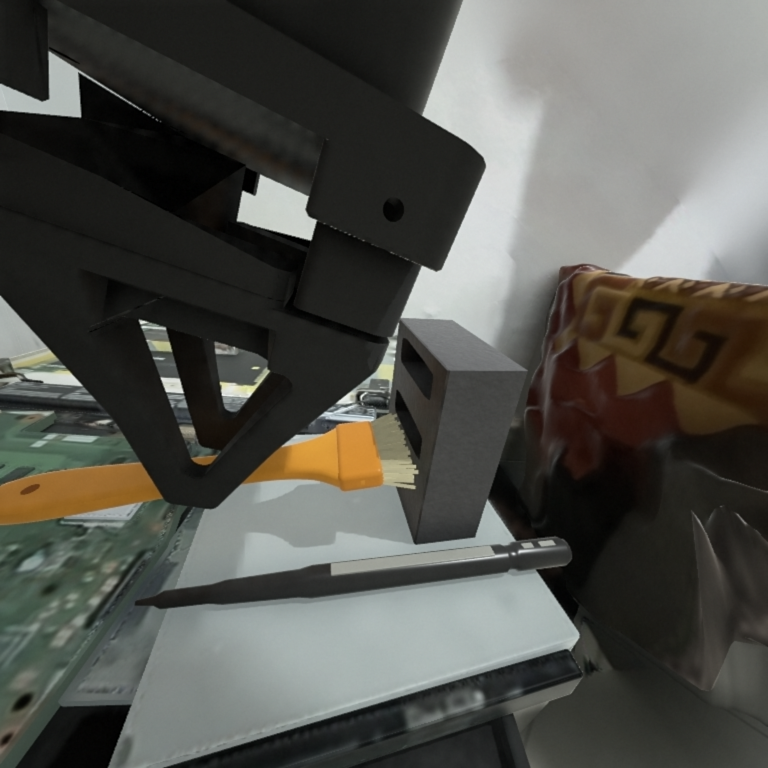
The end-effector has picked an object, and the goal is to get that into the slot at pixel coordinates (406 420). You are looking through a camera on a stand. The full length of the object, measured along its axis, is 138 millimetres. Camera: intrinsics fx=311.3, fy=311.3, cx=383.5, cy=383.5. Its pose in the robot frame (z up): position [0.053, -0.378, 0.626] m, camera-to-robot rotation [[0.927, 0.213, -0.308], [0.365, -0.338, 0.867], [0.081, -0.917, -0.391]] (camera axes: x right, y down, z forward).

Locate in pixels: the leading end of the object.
(406, 445)
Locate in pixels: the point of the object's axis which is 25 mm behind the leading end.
(340, 454)
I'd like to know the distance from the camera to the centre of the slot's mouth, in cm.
13.1 cm
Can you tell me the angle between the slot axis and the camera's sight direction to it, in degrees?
74°
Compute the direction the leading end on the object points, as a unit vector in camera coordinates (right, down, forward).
[0.99, -0.10, 0.13]
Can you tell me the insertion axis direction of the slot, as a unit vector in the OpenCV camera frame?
[0.98, -0.01, 0.22]
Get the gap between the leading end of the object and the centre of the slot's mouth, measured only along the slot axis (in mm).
3.5 mm
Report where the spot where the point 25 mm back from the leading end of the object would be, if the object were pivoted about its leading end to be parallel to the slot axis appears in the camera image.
(339, 448)
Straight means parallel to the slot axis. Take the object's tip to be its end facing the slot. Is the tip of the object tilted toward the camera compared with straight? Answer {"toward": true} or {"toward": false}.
{"toward": true}
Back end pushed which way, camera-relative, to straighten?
Toward the camera.
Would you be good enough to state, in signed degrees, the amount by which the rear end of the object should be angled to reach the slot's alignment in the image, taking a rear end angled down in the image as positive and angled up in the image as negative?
-5°
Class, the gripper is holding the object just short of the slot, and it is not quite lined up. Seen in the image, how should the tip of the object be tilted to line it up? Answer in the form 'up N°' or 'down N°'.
down 5°
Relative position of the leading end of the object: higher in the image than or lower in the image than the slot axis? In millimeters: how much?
Lower, 9.8 mm
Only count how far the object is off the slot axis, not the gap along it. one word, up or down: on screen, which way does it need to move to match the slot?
up
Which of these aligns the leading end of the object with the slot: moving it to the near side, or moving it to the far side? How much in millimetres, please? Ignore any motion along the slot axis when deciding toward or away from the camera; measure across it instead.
Far side, 10.5 mm
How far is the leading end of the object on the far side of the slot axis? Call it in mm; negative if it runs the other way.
-10.5
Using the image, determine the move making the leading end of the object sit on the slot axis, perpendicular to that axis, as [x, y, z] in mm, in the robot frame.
[-7.7, 11.8, 2.5]
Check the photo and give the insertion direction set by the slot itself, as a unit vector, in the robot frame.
[0.84, 0.55, 0.00]
